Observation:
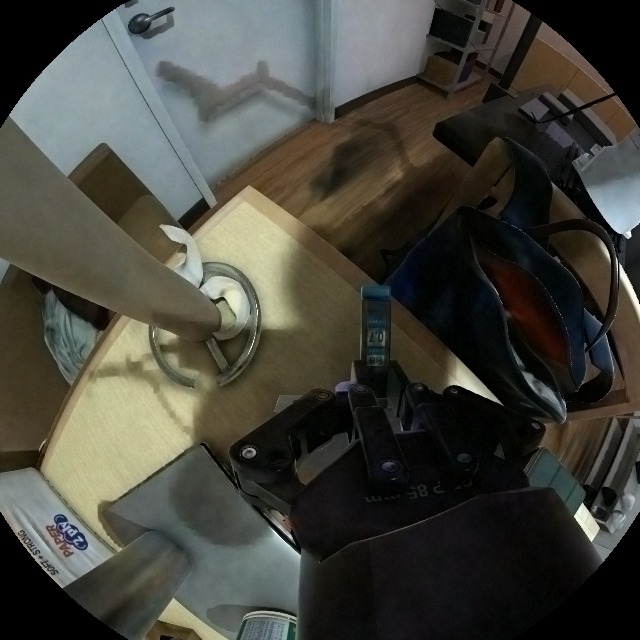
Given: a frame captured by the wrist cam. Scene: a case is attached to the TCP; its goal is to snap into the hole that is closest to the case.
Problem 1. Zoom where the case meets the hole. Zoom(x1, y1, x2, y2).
zoom(290, 290, 430, 430)
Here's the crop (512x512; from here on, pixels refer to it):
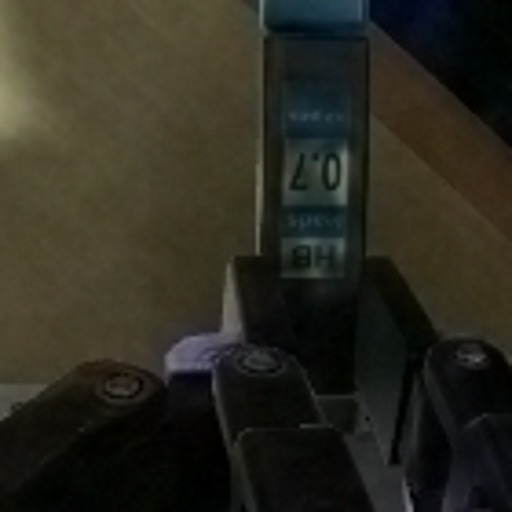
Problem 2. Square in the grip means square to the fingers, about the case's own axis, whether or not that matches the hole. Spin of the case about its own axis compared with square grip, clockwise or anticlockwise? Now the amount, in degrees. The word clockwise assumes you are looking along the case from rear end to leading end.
0 degrees
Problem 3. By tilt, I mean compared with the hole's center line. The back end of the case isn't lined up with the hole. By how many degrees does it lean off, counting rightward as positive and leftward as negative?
-2°
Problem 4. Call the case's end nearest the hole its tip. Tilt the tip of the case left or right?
Left
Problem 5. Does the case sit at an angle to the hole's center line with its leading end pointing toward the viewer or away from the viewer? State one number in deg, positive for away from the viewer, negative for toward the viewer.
-11
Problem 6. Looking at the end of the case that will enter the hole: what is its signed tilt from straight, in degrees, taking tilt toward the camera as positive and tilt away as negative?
11°
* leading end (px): (304, 389)
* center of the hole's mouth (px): (305, 417)
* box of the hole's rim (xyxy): [241, 398, 372, 437]
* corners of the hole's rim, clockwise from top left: (241, 402), (356, 398), (372, 432), (249, 437)
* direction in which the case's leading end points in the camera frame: [-0.01, 1.00, 0.01]
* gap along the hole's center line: 6.3 mm
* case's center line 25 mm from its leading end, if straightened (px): (313, 265)
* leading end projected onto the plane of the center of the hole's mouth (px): (301, 418)
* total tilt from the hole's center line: 11 degrees
